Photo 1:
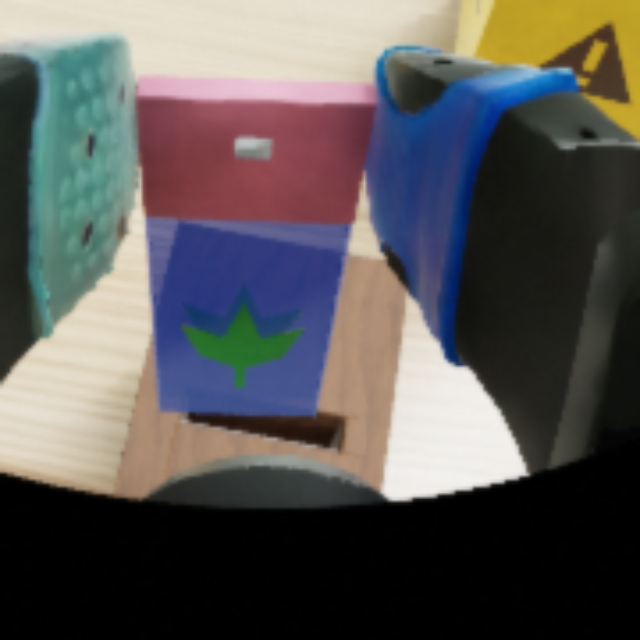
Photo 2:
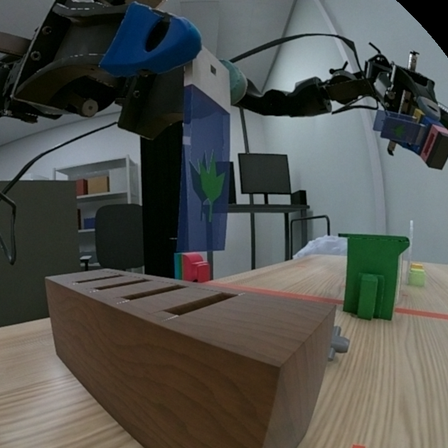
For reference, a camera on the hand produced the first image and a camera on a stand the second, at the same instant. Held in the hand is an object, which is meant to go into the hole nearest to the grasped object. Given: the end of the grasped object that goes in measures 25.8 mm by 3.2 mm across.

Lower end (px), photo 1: (237, 406)
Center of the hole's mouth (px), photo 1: (262, 419)
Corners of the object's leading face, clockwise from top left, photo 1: (159, 394), (316, 399), (316, 417), (158, 412)
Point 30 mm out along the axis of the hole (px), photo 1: (279, 354)
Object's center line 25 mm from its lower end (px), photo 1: (242, 329)
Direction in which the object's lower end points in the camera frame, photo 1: [-0.02, 0.62, 0.78]
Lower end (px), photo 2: (203, 251)
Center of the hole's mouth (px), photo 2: (204, 302)
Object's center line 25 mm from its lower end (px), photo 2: (208, 176)
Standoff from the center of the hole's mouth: 15.8 mm
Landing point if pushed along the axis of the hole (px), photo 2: (204, 297)
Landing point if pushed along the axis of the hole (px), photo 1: (231, 437)
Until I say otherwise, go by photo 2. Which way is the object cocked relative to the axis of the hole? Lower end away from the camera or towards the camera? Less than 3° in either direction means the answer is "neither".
neither
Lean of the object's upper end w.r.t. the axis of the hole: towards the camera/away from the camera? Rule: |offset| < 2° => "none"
none
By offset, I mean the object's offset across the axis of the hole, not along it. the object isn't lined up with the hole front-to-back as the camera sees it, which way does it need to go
forward, toward the camera
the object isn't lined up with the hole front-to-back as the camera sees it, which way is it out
back, away from the camera
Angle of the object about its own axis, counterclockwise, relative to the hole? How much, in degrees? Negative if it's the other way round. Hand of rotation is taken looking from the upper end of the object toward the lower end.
9
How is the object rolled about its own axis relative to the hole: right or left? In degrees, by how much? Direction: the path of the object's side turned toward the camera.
9° right
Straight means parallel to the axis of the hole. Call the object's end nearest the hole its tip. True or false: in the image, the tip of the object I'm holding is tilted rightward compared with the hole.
False
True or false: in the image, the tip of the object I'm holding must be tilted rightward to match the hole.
True
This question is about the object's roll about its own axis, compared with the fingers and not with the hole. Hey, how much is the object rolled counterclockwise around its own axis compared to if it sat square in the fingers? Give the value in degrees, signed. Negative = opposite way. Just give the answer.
0
